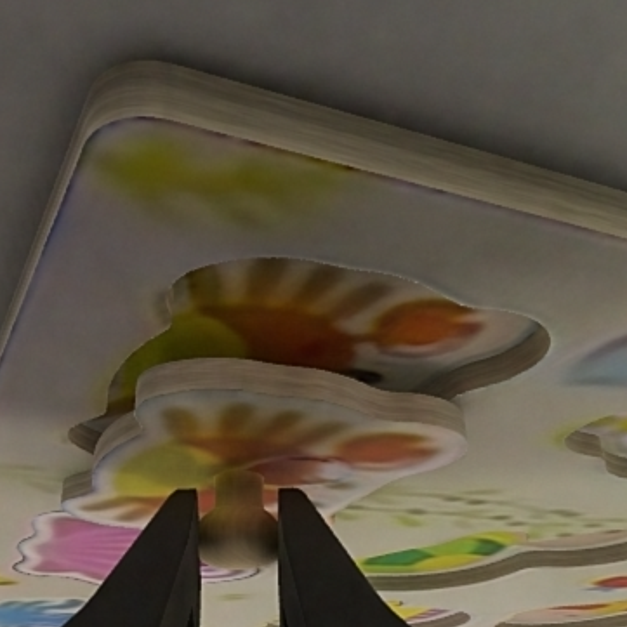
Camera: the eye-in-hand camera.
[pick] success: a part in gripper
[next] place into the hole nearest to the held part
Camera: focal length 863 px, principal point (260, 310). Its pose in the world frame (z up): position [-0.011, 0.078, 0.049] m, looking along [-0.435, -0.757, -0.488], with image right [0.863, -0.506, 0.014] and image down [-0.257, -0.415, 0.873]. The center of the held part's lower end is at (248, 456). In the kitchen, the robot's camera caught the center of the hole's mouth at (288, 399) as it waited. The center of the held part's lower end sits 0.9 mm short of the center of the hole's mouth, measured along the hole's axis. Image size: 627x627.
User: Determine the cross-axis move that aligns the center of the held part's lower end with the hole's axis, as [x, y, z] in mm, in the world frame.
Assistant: [13.5, 12.8, 0.0]

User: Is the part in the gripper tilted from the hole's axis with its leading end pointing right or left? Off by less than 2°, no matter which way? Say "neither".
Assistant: neither

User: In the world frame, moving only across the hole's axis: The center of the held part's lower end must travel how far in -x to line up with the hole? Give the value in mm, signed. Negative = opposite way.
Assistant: -13.5

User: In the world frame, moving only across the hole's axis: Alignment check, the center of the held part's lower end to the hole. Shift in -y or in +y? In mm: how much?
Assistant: +y, 12.8 mm

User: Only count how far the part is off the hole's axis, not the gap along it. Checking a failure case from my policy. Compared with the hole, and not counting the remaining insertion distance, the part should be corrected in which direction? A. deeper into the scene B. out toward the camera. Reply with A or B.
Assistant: B

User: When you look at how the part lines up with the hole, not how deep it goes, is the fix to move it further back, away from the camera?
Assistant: No

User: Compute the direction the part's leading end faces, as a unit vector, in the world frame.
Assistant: [0.01, -0.01, -1.00]

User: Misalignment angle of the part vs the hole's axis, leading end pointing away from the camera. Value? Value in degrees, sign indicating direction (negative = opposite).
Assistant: 0

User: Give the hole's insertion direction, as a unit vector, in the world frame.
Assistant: [0.00, 0.00, -1.00]
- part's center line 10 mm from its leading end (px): (248, 527)
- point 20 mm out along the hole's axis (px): (294, 564)
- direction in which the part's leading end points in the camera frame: [0.00, -0.87, 0.49]
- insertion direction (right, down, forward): [-0.01, -0.87, 0.49]
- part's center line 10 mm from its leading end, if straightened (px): (249, 527)
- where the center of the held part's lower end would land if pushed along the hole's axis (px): (248, 450)
